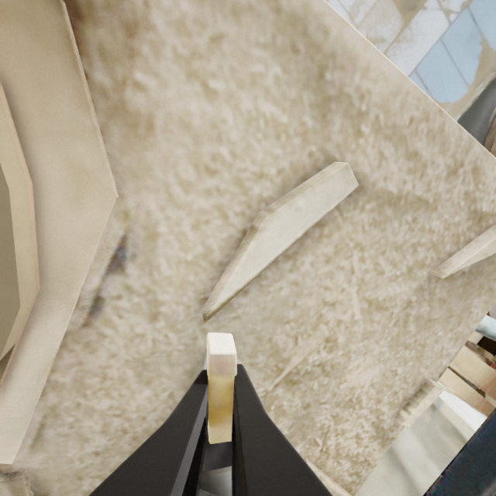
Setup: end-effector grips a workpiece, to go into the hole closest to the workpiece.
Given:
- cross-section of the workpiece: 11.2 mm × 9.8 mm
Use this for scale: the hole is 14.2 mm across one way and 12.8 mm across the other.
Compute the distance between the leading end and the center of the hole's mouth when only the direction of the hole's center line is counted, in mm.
5.2 mm
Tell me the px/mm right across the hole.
2.6
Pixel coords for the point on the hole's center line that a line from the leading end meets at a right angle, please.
[221, 441]
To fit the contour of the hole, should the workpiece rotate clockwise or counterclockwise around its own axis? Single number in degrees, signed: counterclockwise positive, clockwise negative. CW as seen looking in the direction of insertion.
+2
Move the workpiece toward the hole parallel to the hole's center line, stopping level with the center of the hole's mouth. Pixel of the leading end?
[221, 440]
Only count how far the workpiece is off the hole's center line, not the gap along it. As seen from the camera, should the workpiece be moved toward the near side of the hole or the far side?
near
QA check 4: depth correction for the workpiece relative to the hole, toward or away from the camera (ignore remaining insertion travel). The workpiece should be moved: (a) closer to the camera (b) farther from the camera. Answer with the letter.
a
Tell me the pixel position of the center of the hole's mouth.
[221, 450]
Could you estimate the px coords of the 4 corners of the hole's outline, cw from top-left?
[201, 438], [235, 431], [242, 463], [204, 472]
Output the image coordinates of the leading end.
[221, 431]
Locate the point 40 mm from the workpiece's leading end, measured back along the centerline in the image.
[221, 356]
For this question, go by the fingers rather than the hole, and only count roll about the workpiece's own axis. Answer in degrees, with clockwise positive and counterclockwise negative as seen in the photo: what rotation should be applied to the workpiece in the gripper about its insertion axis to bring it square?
+9°
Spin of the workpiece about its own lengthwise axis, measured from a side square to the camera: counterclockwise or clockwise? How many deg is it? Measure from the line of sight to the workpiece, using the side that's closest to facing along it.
Counterclockwise, 5°
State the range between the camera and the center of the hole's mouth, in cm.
13.4 cm
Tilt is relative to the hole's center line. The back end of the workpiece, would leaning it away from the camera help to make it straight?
Yes
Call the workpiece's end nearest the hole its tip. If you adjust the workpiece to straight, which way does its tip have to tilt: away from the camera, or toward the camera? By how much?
Toward the camera, 6 degrees
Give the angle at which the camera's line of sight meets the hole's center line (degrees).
35°
